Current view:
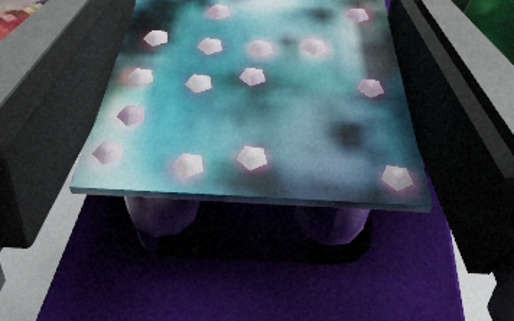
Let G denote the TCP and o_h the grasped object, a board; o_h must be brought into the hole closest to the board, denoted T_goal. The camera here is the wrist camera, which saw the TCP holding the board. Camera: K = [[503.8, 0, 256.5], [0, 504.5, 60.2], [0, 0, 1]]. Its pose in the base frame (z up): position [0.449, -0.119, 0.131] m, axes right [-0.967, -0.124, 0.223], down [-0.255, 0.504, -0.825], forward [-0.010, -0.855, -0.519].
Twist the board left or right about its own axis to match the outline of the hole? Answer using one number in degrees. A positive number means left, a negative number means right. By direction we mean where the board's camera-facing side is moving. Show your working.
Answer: Across its leading end, its midline runs from (155, 109) to (351, 121)
Matched to the hole, that would run from (156, 104) to (352, 127)
So it's rolled about 4° right
Answer: 4

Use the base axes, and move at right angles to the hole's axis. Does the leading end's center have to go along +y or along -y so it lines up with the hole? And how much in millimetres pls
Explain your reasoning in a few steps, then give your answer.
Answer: Move right ≈ 1.7 mm, along [-0.91, -0.22, 0.35]
Move to the far side ≈ -0.3 mm, along [0.29, -0.95, 0.15]
y: 1.7 × -0.22 + -0.3 × -0.95 = -0.1 mm
Answer: 0.1 mm -y

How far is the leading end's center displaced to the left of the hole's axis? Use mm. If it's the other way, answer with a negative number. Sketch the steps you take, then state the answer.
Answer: Leading end at (253, 115), hole at (264, 126)
Gap along the axis ≈ 3.2 mm
Pushed straight in, it lands at (255, 127)
Its miss has a component of 9.4 px left
Scale that way ≈ 5.57 px/mm
Offset = 9.4 / 5.57 = 1.7 mm
Answer: 1.7

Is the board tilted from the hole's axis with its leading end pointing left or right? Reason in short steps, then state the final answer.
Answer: Leading end at (253, 115)
10 mm back along its center line: (255, 75)
If it were straight, that would be at (246, 75)
The difference has a component of 9.0 px right
At about 6.19 px/mm, that's 9.0 / 6.19 = 1.5 mm
Its back end leans asin(1.5 / 10) = 9° that way, so its leading end points left
Answer: left

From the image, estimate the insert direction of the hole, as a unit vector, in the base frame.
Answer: [-0.30, -0.24, -0.92]

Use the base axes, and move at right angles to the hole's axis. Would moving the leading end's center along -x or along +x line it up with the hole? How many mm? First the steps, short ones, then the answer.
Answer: Move right ≈ 1.7 mm, along [-0.91, -0.22, 0.35]
Move to the far side ≈ -0.3 mm, along [0.29, -0.95, 0.15]
x: 1.7 × -0.91 + -0.3 × 0.29 = -1.6 mm
Answer: 1.6 mm -x

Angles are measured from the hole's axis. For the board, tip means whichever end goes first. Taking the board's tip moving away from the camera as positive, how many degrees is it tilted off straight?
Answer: 2°

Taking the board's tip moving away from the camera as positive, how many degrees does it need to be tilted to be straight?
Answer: -2°

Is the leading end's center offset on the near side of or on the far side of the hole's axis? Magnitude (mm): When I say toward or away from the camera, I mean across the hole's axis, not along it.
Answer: 0.3 mm to the far side

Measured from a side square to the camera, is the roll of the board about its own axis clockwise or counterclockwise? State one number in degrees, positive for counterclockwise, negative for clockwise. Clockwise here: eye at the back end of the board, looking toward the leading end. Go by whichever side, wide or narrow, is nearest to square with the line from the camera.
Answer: -1

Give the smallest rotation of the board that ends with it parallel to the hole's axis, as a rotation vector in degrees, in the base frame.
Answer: [-1, 8, -2]
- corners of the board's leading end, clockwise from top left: (177, 22), (342, 32), (366, 254), (122, 237)
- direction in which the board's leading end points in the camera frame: [-0.04, 0.72, 0.70]
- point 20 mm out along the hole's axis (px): (251, 43)
